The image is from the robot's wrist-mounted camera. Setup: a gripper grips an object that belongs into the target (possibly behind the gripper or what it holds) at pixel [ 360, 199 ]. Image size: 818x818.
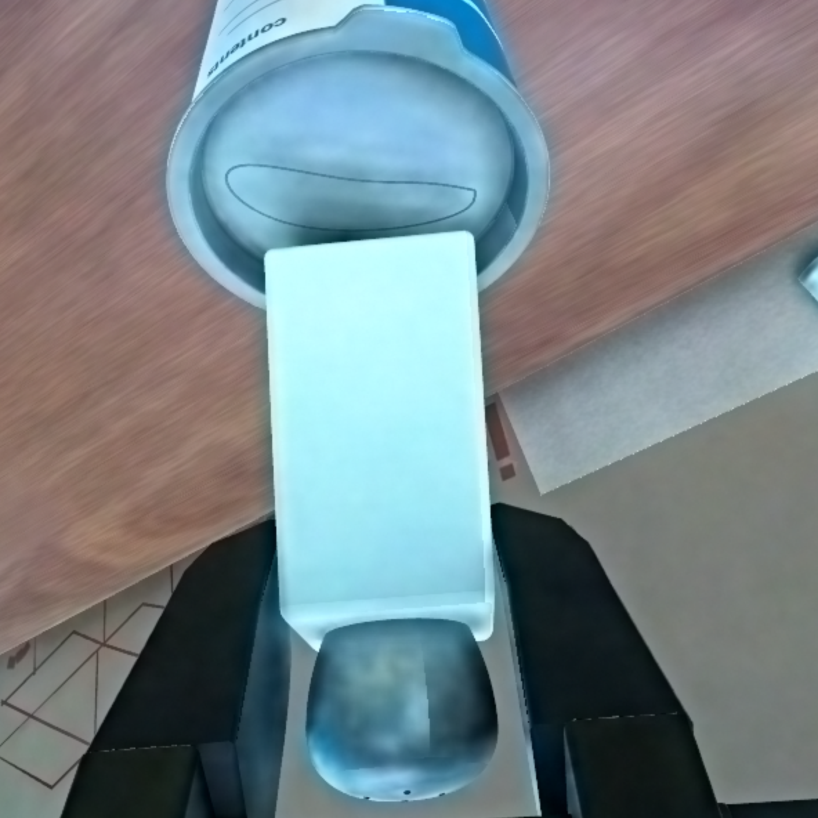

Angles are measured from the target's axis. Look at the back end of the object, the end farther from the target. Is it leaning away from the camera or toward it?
Away

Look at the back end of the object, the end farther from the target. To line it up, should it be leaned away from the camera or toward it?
Toward it

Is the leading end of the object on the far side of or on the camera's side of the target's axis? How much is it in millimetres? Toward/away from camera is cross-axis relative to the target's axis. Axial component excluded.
17.4 mm to the far side

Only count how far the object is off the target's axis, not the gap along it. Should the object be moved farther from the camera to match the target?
No

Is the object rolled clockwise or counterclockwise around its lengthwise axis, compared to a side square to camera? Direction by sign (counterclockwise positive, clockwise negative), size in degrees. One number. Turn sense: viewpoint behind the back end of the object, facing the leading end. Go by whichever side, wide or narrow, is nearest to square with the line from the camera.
4

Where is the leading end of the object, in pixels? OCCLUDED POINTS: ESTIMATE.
[378, 290]

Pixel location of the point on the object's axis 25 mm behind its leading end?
[385, 424]

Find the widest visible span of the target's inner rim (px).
338

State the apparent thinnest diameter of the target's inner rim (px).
261

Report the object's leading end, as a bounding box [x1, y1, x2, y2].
[263, 225, 474, 344]

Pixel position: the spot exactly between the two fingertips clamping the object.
[392, 554]

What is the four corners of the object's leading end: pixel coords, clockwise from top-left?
[263, 245], [472, 225], [474, 328], [300, 344]

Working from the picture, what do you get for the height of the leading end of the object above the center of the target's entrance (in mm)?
5.2

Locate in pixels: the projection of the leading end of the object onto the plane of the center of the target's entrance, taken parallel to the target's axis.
[377, 270]
